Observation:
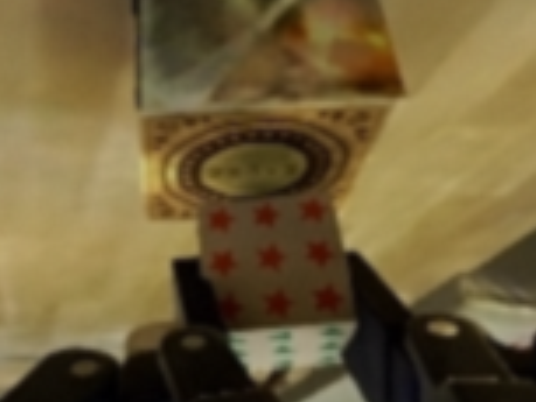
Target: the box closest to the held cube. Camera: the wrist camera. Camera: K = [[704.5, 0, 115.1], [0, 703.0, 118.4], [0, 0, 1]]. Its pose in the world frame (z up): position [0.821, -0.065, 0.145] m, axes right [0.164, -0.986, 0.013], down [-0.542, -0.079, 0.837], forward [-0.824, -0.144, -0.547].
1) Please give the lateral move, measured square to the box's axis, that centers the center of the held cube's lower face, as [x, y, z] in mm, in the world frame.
[-0.3, 0.7, 0.0]
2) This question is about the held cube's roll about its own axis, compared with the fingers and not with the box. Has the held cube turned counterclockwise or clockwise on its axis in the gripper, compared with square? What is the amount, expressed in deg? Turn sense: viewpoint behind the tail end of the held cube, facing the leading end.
Counterclockwise, 8 degrees
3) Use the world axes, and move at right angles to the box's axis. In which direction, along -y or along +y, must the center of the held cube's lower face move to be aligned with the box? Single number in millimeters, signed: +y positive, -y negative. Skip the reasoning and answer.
+0.7
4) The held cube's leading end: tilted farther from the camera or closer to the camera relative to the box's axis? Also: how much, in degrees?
Farther, 2 degrees
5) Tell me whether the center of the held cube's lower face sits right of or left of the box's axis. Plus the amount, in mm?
Right, 0.8 mm
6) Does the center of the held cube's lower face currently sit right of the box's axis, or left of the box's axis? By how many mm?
Right, 0.8 mm
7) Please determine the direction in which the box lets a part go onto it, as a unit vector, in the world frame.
[0.00, 0.00, -1.00]
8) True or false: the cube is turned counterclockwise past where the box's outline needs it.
True
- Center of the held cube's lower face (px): (263, 224)
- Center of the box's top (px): (253, 169)
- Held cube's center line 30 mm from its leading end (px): (283, 349)
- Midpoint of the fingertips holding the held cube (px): (265, 294)
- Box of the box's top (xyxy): [134, 97, 400, 223]
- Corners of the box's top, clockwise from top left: (134, 110), (400, 97), (343, 216), (143, 223)
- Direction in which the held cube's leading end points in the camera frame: [-0.02, -0.82, 0.57]
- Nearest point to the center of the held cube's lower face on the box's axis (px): (260, 224)
